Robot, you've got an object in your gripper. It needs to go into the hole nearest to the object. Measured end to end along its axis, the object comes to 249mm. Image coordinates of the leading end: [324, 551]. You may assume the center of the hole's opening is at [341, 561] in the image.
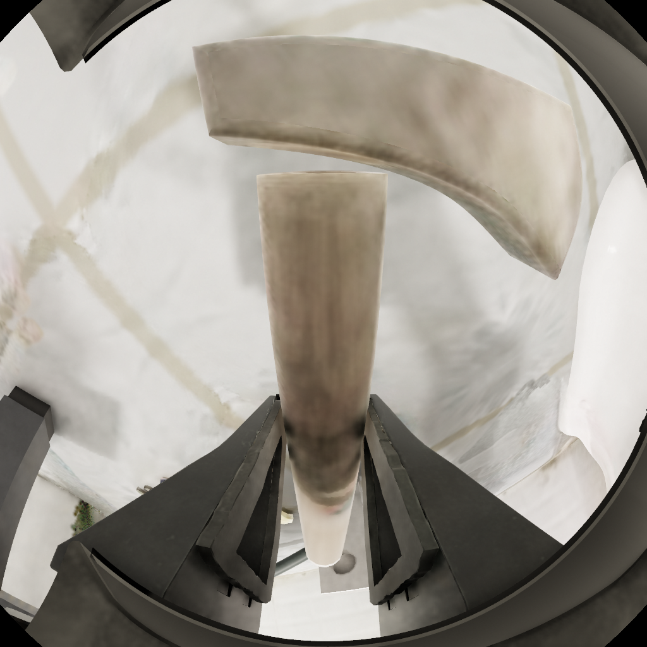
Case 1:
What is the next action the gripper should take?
Swing the object's rear end 12 degrees to the left and 2 degrees toward the bottom of the picture, pivoting on its leading end. Shift the object 3.3 mm to the left and 7.1 mm toward the top of the picture. Then guide it straight in.

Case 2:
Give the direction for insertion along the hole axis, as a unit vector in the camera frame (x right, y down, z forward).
[0.24, 0.82, 0.53]

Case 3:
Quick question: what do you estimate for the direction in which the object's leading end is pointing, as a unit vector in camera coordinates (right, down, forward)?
[0.03, 0.86, 0.50]

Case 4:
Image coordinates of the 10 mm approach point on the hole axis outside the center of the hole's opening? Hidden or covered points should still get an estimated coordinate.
[339, 559]

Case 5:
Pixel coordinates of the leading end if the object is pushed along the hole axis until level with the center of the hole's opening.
[345, 568]
